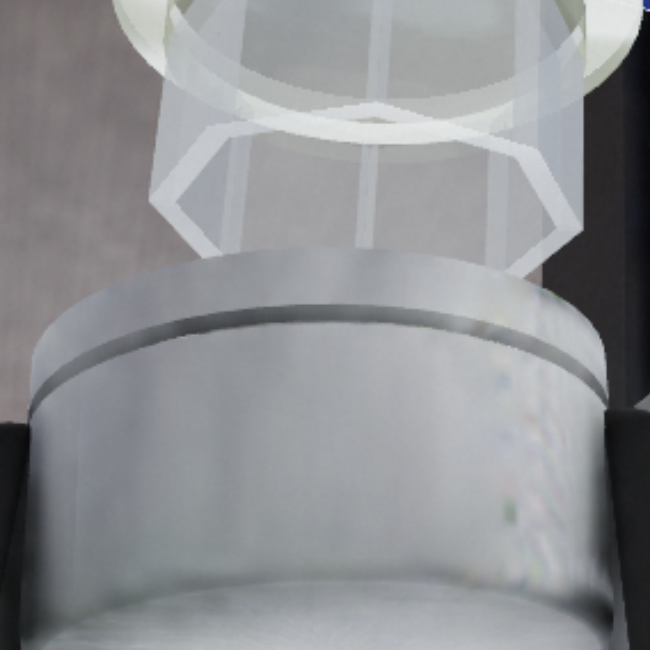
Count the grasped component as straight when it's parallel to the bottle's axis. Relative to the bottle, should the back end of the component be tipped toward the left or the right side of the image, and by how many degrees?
Toward the left side, 4.3 degrees
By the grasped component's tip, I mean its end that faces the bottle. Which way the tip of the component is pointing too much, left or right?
It points too much to the left.
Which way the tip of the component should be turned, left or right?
It should be turned to the right.
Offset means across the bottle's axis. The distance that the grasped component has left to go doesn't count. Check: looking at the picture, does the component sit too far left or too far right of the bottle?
Too far left
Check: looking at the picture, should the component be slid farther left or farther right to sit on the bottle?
Farther right
